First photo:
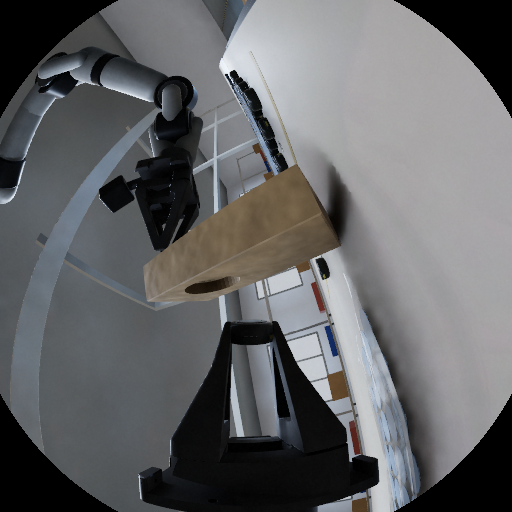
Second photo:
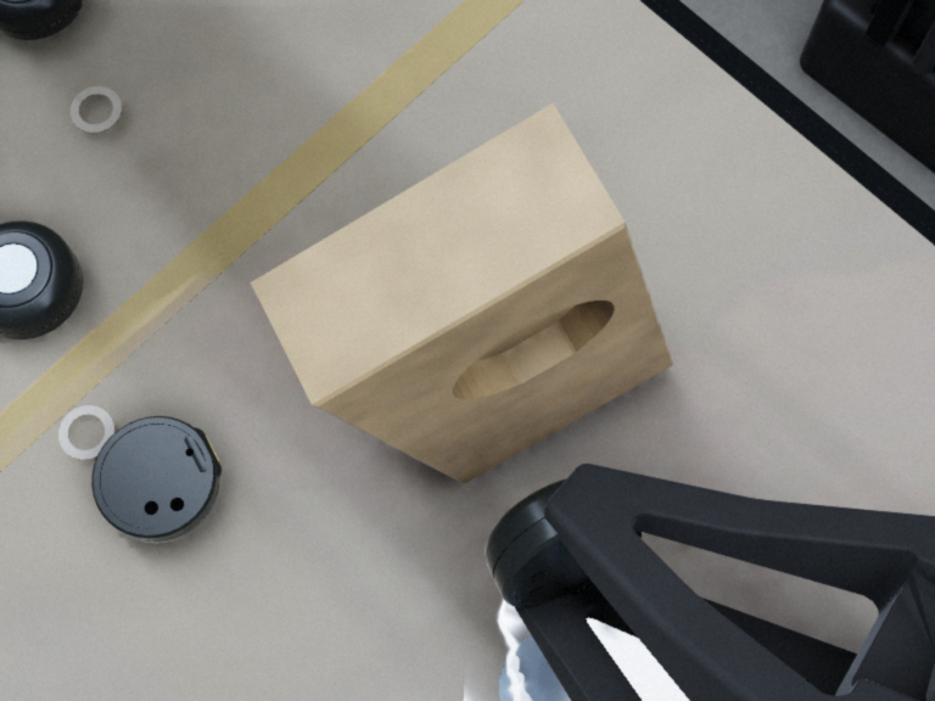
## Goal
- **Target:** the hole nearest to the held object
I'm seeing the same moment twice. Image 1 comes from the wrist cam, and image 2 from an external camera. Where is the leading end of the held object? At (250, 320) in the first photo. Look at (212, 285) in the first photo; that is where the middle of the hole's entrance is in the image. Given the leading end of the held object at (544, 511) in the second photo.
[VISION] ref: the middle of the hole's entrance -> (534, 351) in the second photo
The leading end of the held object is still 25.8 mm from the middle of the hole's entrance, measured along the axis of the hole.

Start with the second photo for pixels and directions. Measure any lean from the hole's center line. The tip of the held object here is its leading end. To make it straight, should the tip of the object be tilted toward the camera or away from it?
The tip should be tilted 16° toward the camera.
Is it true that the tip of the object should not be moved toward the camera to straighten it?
No
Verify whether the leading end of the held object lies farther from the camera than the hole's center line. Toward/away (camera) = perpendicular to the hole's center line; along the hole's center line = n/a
yes
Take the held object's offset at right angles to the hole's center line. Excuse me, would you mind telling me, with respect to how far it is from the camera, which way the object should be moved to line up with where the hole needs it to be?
Nearer the camera
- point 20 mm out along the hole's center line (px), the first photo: (220, 317)
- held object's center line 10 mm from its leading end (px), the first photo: (250, 336)
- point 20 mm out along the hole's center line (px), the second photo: (585, 442)
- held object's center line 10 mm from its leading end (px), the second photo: (568, 553)
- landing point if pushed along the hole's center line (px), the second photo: (482, 397)
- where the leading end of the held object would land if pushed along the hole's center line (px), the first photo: (239, 281)
